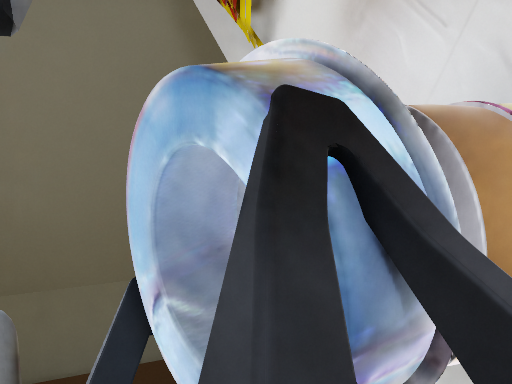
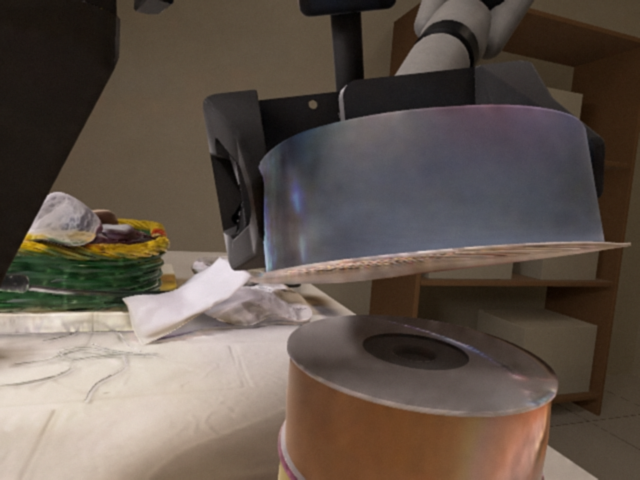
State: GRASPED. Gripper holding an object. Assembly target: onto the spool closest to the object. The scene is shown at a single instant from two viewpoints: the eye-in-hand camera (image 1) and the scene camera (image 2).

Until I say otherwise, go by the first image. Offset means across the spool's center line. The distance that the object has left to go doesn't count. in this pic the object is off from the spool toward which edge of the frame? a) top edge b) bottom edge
a
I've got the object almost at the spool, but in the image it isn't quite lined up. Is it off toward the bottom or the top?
top
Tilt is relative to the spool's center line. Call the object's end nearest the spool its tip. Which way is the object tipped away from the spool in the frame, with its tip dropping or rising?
rising
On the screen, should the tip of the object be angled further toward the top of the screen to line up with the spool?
No
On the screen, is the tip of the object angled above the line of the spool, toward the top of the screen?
Yes
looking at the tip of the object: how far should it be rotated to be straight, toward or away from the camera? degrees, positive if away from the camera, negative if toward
-13.6°
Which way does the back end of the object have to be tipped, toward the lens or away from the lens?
Away from the lens
